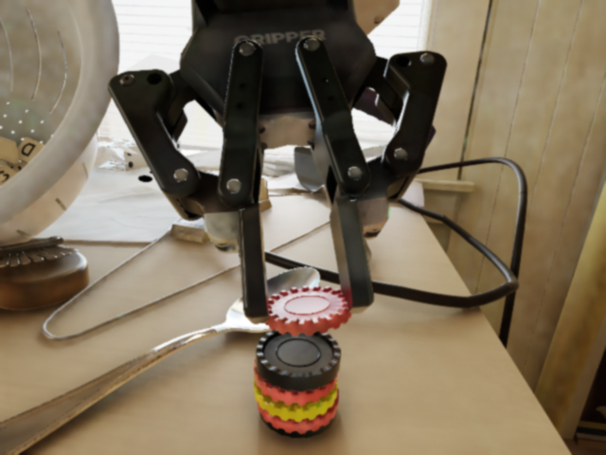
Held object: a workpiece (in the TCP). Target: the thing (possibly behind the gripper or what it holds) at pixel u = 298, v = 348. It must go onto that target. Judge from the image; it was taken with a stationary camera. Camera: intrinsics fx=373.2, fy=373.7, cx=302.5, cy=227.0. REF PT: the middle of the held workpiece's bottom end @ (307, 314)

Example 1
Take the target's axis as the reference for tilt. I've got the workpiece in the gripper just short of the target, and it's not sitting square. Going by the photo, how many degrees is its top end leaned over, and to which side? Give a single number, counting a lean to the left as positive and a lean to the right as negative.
8°
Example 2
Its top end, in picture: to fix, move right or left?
right
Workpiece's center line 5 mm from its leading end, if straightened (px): (308, 302)
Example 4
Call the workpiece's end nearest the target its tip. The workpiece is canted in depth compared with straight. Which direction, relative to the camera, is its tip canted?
Toward the camera
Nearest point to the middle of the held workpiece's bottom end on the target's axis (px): (300, 314)
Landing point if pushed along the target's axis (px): (305, 348)
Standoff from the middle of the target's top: 14 mm
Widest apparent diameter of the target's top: 85 px
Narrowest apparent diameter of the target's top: 53 px
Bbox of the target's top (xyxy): [255, 324, 341, 377]
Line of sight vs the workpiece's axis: 65 deg
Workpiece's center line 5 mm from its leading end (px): (306, 302)
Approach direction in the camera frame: [-0.05, 0.95, 0.31]
